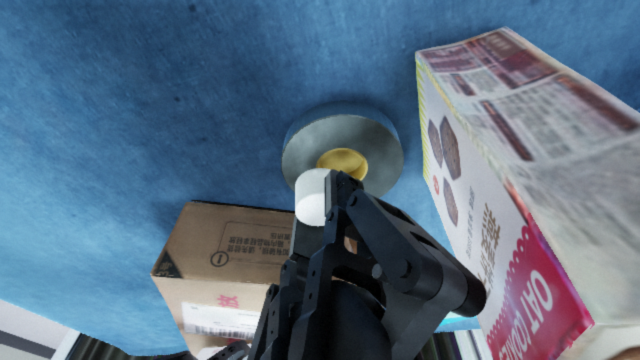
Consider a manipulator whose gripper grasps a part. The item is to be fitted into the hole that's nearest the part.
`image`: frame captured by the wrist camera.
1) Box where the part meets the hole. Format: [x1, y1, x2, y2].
[230, 100, 390, 260]
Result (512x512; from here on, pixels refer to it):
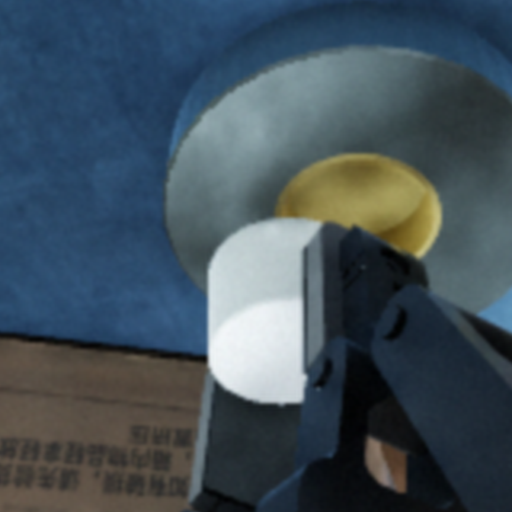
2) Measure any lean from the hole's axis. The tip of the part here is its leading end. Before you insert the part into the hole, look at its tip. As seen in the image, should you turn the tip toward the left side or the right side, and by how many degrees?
The right side, 7.2 degrees
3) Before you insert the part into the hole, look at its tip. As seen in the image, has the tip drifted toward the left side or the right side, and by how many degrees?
The left side, 7.2 degrees
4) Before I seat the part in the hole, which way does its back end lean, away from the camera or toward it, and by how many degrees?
Away from the camera, by 2.9 degrees.
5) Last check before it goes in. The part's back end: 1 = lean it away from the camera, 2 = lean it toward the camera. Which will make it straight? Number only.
2
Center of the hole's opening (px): [357, 220]
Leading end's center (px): [281, 269]
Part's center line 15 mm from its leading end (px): [289, 322]
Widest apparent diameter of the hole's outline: 153 px
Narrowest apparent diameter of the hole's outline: 115 px
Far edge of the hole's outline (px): [355, 275]
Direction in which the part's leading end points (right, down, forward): [-0.11, -0.71, 0.69]
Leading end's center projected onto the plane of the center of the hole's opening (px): [283, 222]
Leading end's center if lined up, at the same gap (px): [359, 267]
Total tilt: 7.8 degrees
